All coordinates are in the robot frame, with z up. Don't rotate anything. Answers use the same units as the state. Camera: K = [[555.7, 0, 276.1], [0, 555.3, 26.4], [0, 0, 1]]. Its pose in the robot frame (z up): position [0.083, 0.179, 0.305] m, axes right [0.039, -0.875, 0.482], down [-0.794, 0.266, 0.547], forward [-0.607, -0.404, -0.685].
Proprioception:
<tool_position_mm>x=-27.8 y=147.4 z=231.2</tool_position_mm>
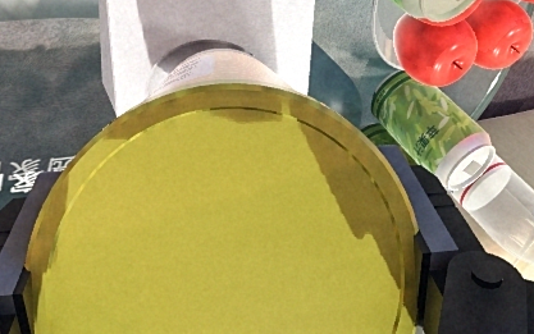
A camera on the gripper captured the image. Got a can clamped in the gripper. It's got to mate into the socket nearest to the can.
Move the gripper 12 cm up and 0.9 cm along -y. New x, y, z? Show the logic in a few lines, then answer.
Now at x=-27.8 y=147.4 z=231.2
Move by x=0.0 y=-9.0 z=120.0
x: -27.8 + 0.0 = -27.8
y: 147.4 - 9.0 = 138.4
z: 231.2 + 120.0 = 351.2
Final answer: x=-27.8 y=138.4 z=351.2
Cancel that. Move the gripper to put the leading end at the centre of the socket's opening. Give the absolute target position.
x=-31.1 y=147.8 z=214.6
